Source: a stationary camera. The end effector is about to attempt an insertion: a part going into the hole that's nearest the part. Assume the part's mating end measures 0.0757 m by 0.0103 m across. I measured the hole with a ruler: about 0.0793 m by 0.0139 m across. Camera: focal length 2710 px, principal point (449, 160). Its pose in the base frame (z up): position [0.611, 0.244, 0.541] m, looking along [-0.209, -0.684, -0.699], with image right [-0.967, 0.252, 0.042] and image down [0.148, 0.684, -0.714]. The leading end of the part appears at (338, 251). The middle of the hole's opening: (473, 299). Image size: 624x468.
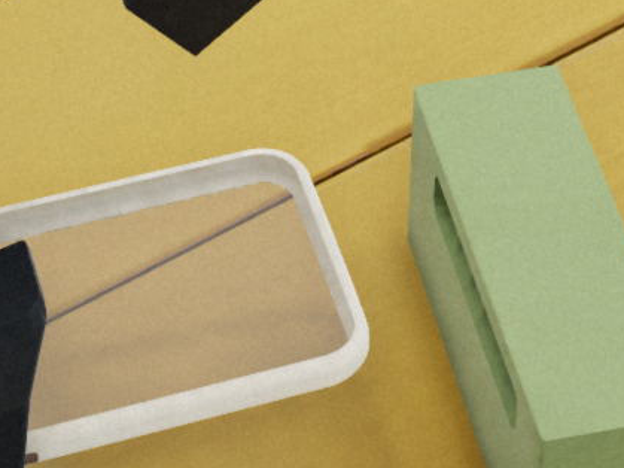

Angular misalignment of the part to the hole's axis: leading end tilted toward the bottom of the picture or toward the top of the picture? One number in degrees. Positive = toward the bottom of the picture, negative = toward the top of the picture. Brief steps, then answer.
Leading end at (338, 251)
50 mm back along its center line: (138, 300)
If it were straight, that would be at (135, 283)
The difference has a component of 17.3 px toward the bottom of the picture
At about 4.18 px/mm, that's 17.3 / 4.18 = 4.1 mm
Its rear end leans asin(4.1 / 50) = 5° that way, so its leading end points toward the top of the picture
So: -5

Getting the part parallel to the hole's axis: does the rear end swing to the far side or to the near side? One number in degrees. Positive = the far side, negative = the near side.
-1

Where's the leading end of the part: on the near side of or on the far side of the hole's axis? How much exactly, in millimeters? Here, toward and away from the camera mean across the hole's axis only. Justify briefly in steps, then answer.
Leading end at (338, 251), hole at (473, 299)
Gap along the axis ≈ 33.9 mm
Pushed straight in, it lands at (472, 230)
Its miss has a component of 10.4 px to the near side
Scale that way ≈ 0.85 px/mm
Offset = 10.4 / 0.85 = 12.2 mm
So: Near side, 12.2 mm

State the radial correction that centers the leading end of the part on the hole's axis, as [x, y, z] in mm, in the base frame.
[0.0, 4.5, -20.4]

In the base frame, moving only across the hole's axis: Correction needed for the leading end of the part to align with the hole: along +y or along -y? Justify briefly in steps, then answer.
Move toward the bottom of the picture ≈ 17.0 mm, along [0.00, 0.74, -0.67]
Move to the far side ≈ 12.2 mm, along [0.00, -0.67, -0.74]
y: 17.0 × 0.74 + 12.2 × -0.67 = 4.4 mm
So: +y

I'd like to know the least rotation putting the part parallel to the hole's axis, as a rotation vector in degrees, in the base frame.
[0, -4, -3]
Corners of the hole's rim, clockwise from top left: (435, 170), (517, 399), (514, 436), (433, 208)
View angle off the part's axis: 81 degrees
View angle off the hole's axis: 78 degrees
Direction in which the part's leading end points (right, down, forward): [0.95, -0.23, 0.20]
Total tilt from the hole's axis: 5 degrees
